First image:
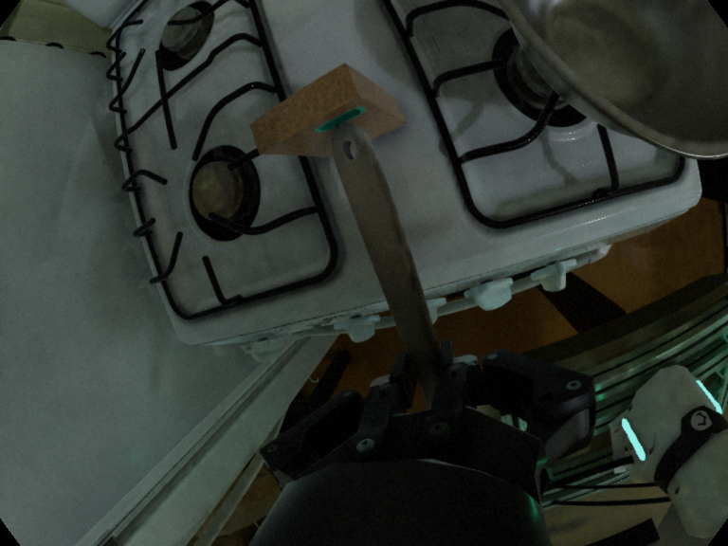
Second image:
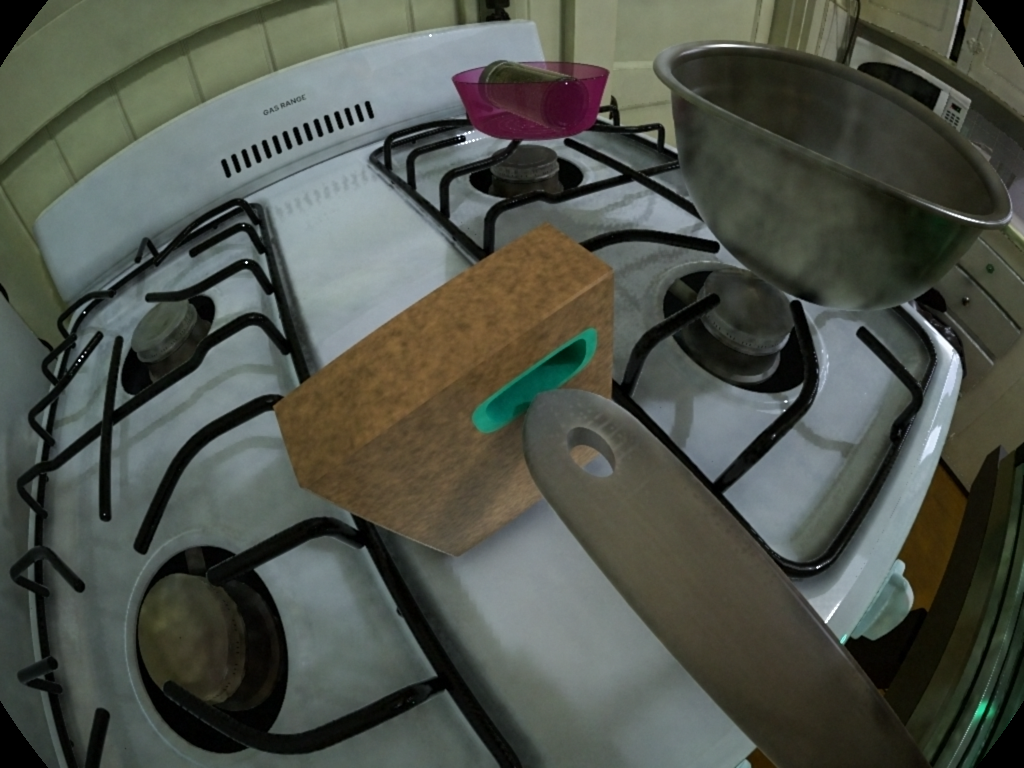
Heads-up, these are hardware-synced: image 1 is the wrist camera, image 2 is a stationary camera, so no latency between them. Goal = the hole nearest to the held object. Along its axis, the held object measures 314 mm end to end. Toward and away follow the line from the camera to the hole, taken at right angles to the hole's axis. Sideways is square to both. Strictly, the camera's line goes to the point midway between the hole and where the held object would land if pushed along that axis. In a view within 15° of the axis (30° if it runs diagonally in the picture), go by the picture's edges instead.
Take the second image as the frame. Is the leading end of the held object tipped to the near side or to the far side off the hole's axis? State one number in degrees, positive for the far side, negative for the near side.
+1

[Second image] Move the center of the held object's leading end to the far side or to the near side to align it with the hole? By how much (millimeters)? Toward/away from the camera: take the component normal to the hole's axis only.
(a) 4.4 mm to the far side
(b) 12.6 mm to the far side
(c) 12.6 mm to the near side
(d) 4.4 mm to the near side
d

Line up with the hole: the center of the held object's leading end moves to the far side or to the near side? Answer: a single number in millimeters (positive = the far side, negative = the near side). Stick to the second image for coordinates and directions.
-4.4

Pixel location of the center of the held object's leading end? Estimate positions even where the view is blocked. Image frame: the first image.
(342, 124)

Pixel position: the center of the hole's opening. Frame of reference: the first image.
(340, 120)

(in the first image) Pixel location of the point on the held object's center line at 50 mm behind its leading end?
(373, 207)

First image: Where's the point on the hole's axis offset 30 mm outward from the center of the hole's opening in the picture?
(359, 170)

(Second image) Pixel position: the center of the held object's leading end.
(540, 402)

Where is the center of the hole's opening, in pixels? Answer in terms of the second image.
(539, 382)

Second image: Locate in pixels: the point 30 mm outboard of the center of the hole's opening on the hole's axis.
(642, 496)

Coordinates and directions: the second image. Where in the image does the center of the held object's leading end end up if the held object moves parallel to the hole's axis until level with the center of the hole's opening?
(536, 398)

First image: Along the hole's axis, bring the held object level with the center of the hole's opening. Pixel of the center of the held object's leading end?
(342, 122)
